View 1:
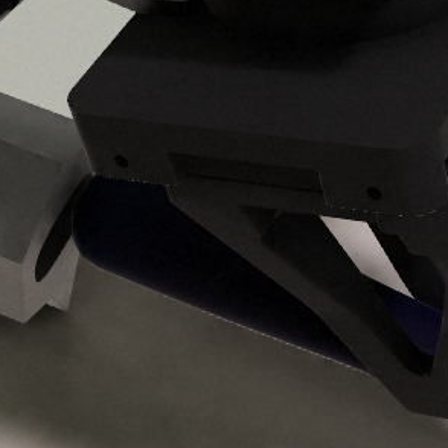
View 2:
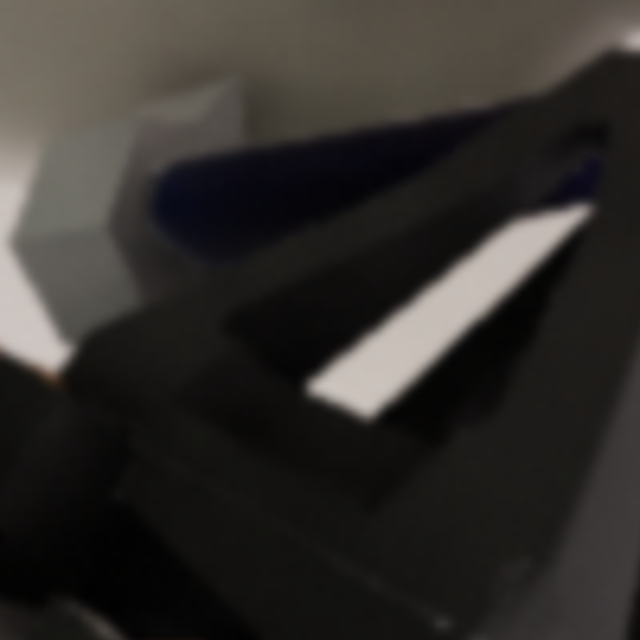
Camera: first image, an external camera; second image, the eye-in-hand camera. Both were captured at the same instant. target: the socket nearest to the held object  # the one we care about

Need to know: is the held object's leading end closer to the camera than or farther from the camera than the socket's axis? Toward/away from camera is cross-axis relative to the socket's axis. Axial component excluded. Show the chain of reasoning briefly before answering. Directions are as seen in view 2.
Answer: View 2: leading end at [171, 226], socket at [196, 225]
View 1: leading end at [82, 195], socket at [64, 226]
Let g be the gap along the axis, d the offset away from view 2's camera, and s the offset downward in view 2
s ≈ -0.6 mm
In view 2 it looks -4.1 mm out along the axis: 0.73 g + 0.68 d = -4.1
In view 1 it looks -7.3 mm across the axis (down is positive): 1.0 d + 0.09 s = -7.3
Solving: g = 1.1 mm, d = -7.2 mm
So: closer
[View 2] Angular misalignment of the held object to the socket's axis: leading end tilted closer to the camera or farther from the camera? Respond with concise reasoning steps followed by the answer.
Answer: Leading end at [171, 226]
30 mm back along its center line: [322, 197]
If it were straight, that would be at [314, 199]
The difference has a component of 8.0 px farther from the camera
At about 4.01 px/mm, that's 8.0 / 4.01 = 2.0 mm
Its back end leans asin(2.0 / 30) = 4° that way, so its leading end points closer to the camera
So: closer
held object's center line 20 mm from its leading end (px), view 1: [168, 235]
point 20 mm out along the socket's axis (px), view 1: [153, 260]
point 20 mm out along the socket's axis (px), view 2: [287, 208]
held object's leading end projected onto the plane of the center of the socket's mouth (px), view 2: [166, 227]
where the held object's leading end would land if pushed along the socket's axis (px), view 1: [77, 193]
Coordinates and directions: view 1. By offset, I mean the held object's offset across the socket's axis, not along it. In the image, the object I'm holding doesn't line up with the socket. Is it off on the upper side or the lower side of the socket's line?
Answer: upper
